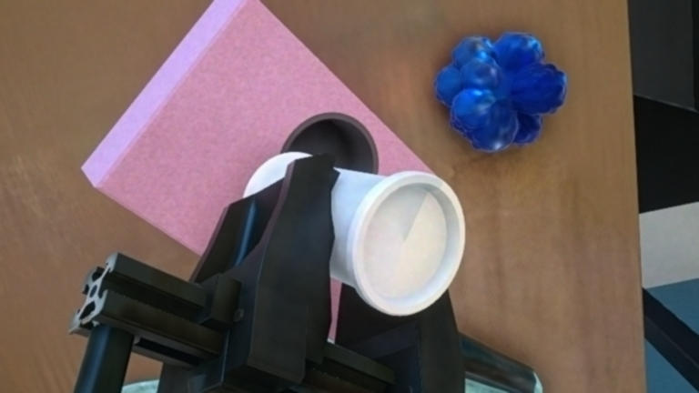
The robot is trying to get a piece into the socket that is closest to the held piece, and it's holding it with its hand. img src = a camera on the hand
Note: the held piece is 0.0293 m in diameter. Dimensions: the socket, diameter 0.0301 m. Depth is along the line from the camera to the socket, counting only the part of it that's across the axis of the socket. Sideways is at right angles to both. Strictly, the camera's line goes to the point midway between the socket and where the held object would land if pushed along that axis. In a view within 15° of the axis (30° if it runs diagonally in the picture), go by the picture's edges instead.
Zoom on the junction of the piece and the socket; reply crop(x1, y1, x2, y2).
crop(80, 0, 450, 370)
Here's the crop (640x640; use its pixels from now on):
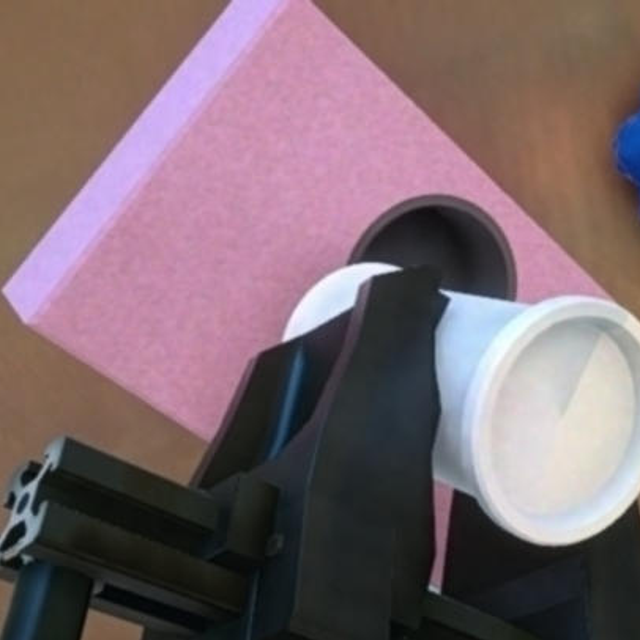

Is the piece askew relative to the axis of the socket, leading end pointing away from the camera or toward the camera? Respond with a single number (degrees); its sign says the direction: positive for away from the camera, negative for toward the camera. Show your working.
If it were straight, the piece would be seen about 28° from end-on
It's seen about 31° from end-on
Its tail end leans 31 - 28 = 3° away from the camera, so its leading end points toward the camera
=> -3

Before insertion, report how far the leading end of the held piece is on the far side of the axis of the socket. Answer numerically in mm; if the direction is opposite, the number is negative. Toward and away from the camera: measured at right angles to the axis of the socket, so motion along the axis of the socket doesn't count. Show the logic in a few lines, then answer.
Leading end at (366, 358), socket at (432, 293)
Gap along the axis ≈ 12.9 mm
Pushed straight in, it lands at (334, 340)
Its miss has a component of 70.3 px toward the camera
Scale that way ≈ 5.34 px/mm
Offset = 70.3 / 5.34 = 13.2 mm
=> -13.2

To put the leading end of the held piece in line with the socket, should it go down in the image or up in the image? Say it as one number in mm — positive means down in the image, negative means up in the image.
-13.9

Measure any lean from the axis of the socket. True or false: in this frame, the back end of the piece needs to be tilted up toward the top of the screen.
False

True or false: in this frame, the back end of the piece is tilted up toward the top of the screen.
True

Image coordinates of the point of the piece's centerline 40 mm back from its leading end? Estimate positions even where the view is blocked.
(527, 408)

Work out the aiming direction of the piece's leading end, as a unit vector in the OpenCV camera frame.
[-0.57, -0.14, 0.81]

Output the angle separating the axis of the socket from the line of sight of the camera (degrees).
30°

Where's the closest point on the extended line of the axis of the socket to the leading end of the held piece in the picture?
(470, 308)

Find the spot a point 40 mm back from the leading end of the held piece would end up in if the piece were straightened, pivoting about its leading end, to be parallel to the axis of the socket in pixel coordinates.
(504, 433)

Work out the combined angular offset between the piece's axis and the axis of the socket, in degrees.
6°
